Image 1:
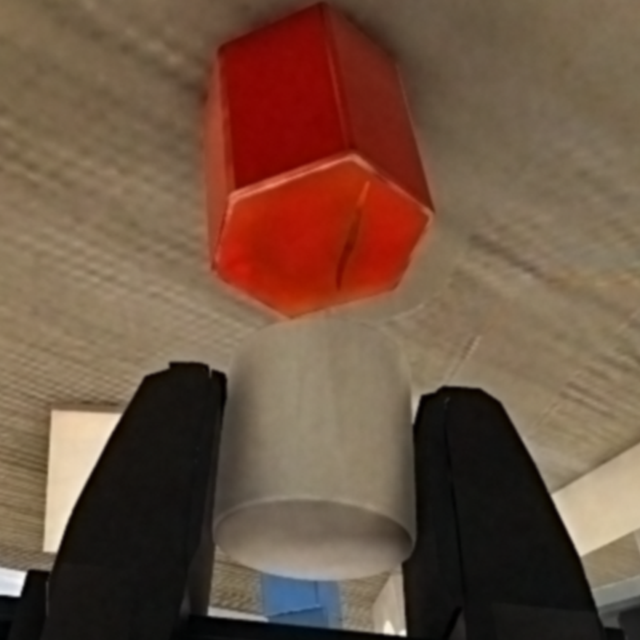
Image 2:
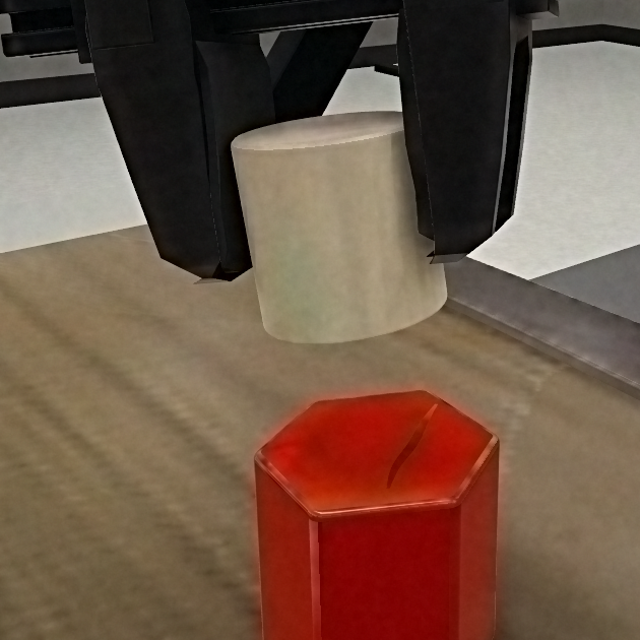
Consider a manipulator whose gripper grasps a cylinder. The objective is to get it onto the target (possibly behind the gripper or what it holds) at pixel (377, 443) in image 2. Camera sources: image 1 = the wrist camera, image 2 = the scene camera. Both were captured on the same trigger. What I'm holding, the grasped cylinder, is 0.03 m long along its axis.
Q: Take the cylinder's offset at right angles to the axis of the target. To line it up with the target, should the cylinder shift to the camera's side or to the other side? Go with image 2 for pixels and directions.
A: the other side
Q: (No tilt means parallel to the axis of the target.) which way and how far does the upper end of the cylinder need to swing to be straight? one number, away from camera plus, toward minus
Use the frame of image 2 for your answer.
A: -4°
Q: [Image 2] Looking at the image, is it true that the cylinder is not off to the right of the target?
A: Yes
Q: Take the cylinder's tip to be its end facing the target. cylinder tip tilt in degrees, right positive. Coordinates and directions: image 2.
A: 8
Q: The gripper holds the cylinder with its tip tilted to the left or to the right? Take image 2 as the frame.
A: The tip is tilted to the right.
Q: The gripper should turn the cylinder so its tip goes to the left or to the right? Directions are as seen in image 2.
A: So the tip goes to the left.
